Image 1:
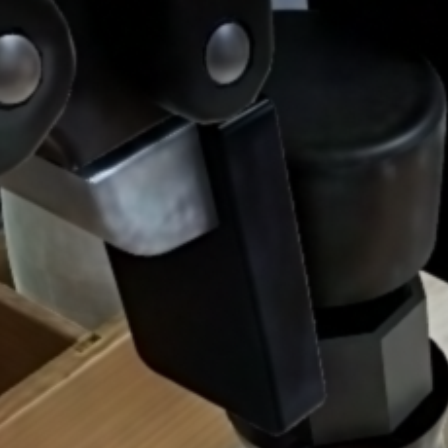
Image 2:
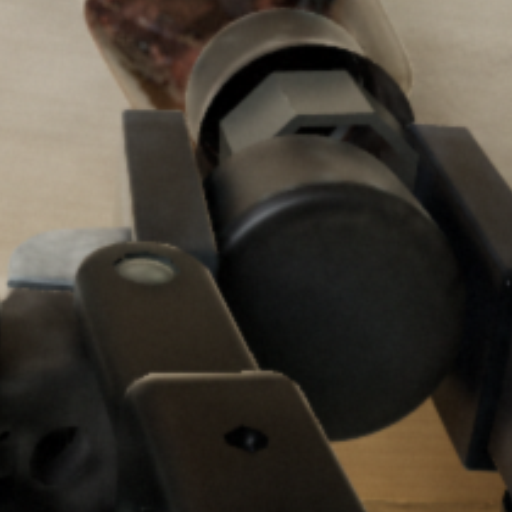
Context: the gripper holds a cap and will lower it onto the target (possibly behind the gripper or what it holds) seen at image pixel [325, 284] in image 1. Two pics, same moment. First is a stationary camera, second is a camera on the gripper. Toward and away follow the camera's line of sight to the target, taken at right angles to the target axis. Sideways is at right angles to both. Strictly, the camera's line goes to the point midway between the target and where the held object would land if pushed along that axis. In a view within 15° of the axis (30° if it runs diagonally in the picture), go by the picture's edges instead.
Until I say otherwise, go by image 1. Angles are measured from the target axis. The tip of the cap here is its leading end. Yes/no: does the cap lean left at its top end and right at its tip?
no
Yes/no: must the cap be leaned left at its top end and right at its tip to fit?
yes
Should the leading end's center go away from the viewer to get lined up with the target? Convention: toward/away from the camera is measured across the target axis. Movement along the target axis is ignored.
No
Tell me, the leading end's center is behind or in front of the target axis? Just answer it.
Behind
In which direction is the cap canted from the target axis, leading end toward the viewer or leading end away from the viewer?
Away
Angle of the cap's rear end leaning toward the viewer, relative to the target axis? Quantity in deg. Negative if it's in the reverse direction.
+2
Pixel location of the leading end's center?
(314, 225)
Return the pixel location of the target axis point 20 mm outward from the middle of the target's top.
(301, 124)
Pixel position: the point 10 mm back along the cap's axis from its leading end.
(310, 149)
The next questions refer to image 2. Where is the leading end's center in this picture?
(297, 251)
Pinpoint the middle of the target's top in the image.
(332, 200)
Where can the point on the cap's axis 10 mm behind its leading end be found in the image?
(315, 287)
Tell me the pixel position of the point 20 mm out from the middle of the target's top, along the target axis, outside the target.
(378, 285)
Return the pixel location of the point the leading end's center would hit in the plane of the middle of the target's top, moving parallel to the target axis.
(291, 237)
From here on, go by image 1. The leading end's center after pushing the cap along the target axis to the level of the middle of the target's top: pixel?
(317, 250)
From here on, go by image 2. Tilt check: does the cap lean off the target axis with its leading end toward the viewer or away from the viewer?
Away
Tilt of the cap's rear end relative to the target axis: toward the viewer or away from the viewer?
Toward
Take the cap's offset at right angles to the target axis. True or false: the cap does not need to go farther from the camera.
True
